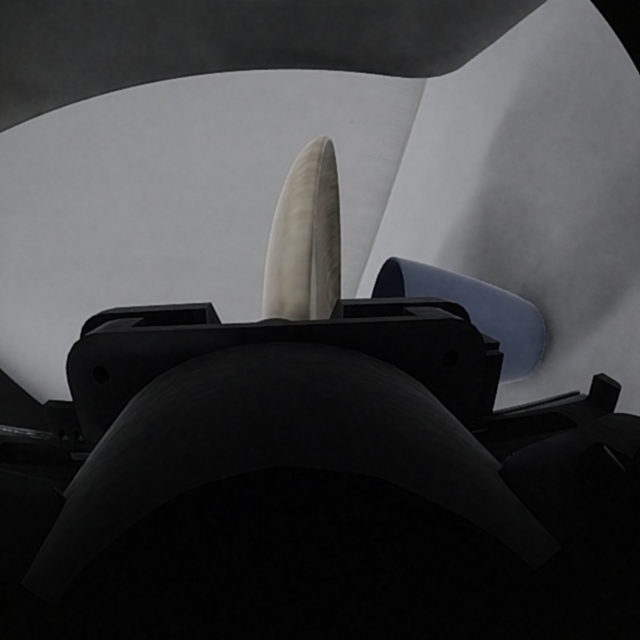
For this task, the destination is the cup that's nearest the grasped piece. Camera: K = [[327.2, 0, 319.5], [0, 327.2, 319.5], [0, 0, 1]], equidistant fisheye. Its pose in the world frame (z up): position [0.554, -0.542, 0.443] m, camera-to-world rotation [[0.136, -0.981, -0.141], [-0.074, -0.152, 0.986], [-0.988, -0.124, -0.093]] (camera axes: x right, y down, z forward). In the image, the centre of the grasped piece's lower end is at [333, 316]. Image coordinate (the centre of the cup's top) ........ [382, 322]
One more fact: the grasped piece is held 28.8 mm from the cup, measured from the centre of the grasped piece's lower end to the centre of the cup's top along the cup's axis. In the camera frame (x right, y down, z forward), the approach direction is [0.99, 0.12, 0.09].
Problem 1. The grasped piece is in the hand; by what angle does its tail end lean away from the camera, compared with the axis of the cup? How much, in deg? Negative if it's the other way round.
11

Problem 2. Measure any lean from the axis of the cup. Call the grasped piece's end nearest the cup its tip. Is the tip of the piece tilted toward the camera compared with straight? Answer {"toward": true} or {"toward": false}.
{"toward": true}

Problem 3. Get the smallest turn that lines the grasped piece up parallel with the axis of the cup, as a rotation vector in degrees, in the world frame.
[10, 7, 0]

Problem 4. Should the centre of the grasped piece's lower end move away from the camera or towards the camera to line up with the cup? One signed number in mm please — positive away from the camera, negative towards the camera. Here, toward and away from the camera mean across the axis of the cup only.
0.2

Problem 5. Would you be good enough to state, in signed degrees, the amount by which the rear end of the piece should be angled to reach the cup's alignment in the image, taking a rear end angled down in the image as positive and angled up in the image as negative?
-6°

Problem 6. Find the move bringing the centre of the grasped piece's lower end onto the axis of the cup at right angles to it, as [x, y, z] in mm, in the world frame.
[-0.1, 0.2, 0.0]
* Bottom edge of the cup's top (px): [372, 388]
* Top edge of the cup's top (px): [389, 256]
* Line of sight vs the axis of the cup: 74°
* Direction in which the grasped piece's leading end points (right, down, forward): [0.99, 0.03, -0.10]
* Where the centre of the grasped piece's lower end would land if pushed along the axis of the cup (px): [382, 322]
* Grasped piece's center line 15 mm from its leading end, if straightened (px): [307, 312]
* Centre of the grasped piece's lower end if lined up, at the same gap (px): [333, 316]
